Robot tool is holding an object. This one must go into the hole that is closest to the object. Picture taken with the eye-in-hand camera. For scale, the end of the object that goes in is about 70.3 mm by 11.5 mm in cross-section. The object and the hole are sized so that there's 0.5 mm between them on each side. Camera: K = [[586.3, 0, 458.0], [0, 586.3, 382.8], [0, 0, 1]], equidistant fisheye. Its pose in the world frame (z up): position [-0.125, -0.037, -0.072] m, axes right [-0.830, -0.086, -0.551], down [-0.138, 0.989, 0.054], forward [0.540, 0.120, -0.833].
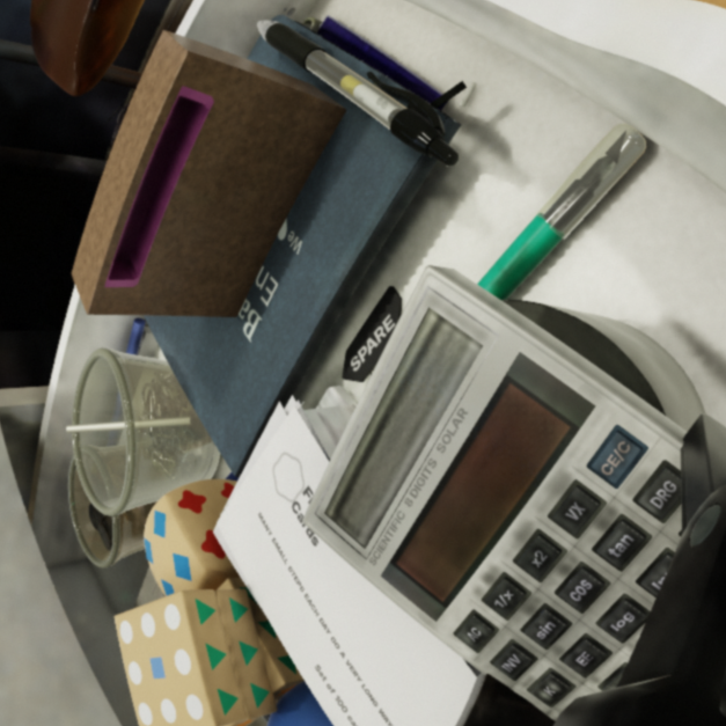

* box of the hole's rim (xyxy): [108, 96, 210, 281]
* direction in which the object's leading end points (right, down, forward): [-0.78, -0.58, 0.25]
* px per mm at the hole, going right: 2.9
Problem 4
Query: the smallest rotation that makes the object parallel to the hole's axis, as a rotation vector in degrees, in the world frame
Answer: [6, 9, -6]
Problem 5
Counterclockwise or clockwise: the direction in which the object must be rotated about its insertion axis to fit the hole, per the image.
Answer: clockwise
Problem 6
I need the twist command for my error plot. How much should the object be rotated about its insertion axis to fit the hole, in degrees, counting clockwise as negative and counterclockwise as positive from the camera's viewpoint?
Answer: -1.8°
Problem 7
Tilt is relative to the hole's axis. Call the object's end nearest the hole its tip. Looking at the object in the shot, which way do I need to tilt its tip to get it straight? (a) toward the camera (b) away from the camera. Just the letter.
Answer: b
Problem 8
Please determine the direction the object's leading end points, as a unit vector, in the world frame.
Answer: [0.86, -0.47, 0.19]
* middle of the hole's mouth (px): (154, 194)
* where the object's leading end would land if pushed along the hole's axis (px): (177, 162)
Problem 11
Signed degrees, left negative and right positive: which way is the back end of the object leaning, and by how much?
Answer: +10.9°
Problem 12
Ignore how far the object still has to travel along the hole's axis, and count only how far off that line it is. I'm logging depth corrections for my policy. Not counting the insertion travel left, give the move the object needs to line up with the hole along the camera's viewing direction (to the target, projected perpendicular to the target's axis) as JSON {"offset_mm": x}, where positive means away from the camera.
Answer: {"offset_mm": 5.2}
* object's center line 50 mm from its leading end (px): (553, 548)
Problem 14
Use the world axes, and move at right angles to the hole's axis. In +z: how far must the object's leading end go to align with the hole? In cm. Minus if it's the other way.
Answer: 0.36
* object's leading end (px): (367, 404)
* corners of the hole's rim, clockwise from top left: (179, 96), (210, 105), (137, 281), (108, 279)
